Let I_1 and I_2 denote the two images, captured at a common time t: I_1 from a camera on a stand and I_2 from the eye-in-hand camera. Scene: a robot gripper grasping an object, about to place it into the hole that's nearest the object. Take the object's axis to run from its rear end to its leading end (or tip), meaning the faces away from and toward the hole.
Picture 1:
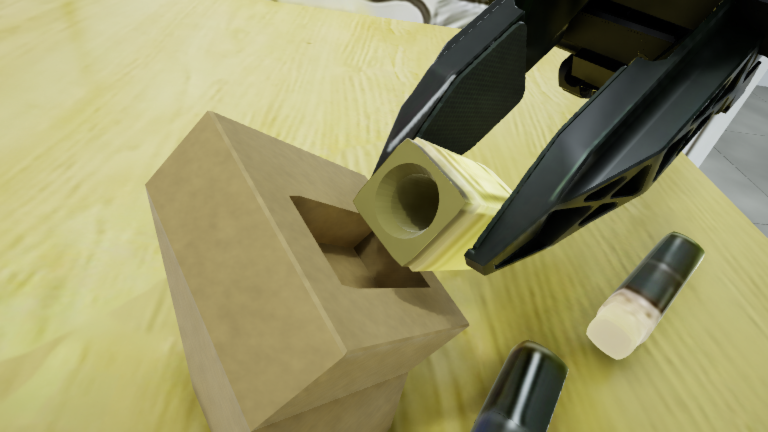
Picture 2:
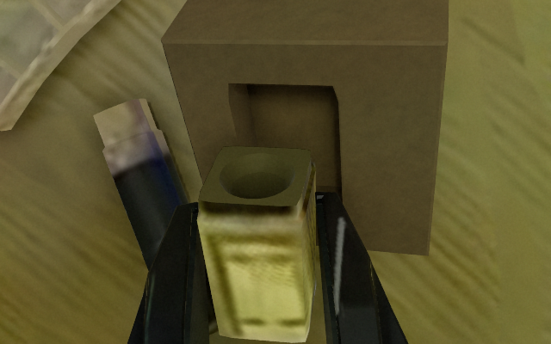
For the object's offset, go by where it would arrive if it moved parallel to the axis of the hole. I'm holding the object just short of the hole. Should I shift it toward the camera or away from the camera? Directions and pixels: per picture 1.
I should shift it toward the camera.
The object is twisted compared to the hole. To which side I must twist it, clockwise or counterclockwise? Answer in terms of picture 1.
Counterclockwise
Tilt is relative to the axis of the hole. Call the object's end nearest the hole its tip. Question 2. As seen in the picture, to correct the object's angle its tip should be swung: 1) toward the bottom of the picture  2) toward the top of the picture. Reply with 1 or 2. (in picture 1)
2
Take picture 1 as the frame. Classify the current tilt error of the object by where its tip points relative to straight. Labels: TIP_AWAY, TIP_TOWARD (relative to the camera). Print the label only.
TIP_AWAY
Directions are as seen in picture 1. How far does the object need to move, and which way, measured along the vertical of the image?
7.1 mm toward the top
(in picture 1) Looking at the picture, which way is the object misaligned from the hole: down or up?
Down
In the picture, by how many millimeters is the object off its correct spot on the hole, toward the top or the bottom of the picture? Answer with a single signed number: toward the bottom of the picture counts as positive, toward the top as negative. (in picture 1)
+7.1 mm
